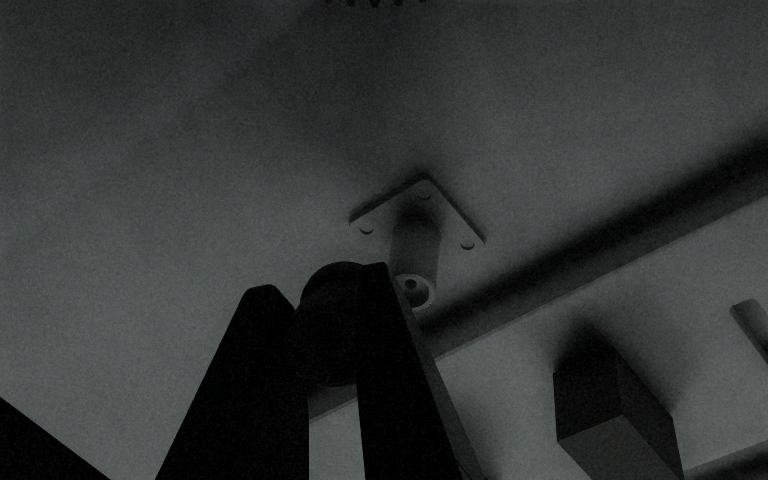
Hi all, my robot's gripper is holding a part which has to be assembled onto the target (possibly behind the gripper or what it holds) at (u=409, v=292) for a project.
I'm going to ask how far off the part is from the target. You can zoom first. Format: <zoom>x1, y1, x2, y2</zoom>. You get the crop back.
<zoom>230, 210, 500, 480</zoom>
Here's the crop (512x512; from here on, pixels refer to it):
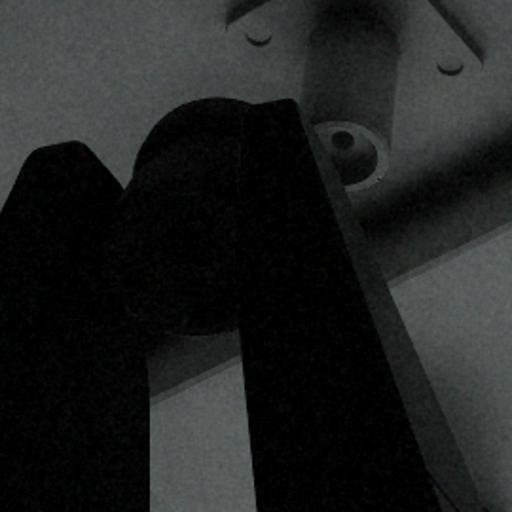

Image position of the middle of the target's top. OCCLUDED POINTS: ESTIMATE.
(340, 156)

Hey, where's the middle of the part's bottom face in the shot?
(226, 176)

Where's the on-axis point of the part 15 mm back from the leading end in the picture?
(186, 262)

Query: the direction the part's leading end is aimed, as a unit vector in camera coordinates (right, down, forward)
[0.17, -0.37, 0.92]

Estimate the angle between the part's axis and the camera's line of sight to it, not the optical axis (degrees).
28.3

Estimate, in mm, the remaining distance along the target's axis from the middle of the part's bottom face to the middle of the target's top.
2 mm

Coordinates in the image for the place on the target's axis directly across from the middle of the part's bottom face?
(337, 175)

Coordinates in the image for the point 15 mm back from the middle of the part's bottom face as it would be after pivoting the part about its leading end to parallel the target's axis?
(199, 303)

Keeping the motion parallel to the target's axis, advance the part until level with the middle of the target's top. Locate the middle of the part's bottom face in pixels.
(230, 158)

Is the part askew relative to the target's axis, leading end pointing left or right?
Right

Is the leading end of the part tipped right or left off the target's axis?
Right

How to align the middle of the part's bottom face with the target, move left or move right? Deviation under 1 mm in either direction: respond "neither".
Right

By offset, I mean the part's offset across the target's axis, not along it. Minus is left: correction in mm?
9 mm

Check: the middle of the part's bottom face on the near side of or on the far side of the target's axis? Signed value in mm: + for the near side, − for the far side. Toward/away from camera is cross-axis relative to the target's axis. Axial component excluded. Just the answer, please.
-2

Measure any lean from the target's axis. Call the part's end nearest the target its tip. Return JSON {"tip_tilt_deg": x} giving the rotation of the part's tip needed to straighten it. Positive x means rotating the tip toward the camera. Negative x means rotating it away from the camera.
{"tip_tilt_deg": 13.9}

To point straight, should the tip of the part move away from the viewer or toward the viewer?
toward
